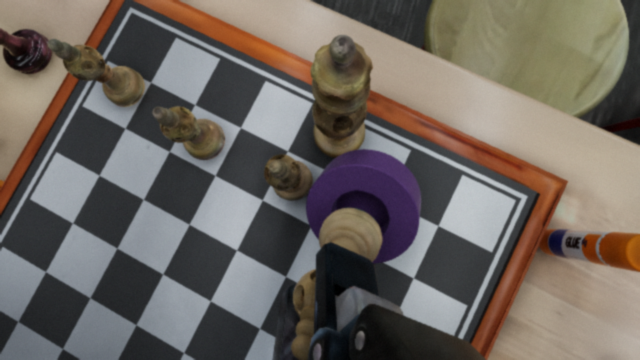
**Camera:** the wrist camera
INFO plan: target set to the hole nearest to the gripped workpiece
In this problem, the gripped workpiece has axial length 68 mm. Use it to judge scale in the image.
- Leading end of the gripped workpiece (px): (352, 233)
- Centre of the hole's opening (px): (359, 217)
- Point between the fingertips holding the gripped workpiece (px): (325, 275)
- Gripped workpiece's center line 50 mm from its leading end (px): (318, 312)
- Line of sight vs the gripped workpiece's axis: 36 degrees
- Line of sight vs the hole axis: 33 degrees
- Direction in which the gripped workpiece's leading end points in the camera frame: [0.31, -0.42, 0.85]

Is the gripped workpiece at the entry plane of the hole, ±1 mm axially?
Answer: No
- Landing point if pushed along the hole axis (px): (360, 212)

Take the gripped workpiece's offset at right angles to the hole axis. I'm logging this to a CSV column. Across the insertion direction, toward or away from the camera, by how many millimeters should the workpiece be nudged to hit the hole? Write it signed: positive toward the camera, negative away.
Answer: -3

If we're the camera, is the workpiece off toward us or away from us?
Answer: toward us
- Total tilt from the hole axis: 1 degree
